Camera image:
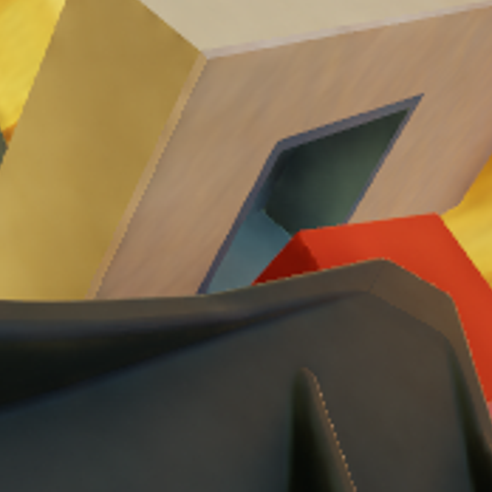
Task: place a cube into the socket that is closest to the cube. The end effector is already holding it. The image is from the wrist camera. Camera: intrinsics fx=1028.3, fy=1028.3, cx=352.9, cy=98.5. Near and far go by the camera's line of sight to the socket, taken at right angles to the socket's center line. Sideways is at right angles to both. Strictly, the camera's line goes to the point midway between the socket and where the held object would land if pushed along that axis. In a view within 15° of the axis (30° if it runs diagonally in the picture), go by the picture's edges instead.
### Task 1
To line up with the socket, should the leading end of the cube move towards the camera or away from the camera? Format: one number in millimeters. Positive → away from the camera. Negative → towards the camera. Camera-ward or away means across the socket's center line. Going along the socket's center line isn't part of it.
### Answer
7.0

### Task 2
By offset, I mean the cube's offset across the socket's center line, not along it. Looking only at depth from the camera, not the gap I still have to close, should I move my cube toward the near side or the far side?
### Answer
Toward the far side.
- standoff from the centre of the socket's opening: 10.0 mm
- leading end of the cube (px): [312, 283]
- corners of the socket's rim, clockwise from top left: [280, 151], [410, 107], [319, 261], [183, 333]

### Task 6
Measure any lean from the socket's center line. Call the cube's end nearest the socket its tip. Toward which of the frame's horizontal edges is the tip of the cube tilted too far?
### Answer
Toward the top edge

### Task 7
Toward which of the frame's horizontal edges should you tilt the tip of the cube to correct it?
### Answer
Toward the bottom edge
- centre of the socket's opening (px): [303, 214]
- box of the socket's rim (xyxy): [183, 107, 410, 333]
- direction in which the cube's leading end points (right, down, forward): [-0.54, -0.73, 0.42]

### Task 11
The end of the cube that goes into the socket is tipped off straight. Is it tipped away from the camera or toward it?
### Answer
away
